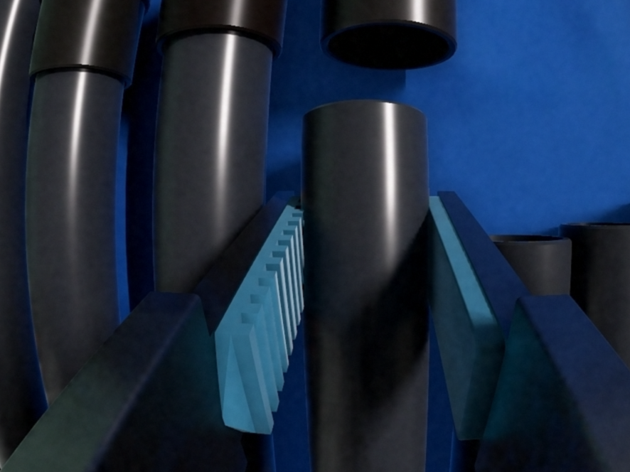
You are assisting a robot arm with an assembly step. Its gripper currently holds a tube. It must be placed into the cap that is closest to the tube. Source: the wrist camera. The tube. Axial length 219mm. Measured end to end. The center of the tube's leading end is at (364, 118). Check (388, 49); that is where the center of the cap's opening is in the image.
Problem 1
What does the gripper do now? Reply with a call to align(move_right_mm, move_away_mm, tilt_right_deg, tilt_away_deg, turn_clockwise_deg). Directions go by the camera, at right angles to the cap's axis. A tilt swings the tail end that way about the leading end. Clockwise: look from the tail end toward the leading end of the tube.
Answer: align(4.7, 1.9, -2, 4, 0)
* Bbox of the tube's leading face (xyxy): [302, 98, 426, 133]
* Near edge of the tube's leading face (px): (362, 98)
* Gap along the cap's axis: 15.9 mm
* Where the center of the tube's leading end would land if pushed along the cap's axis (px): (366, 45)
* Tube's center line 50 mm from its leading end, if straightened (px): (359, 361)
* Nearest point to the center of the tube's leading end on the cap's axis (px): (387, 120)
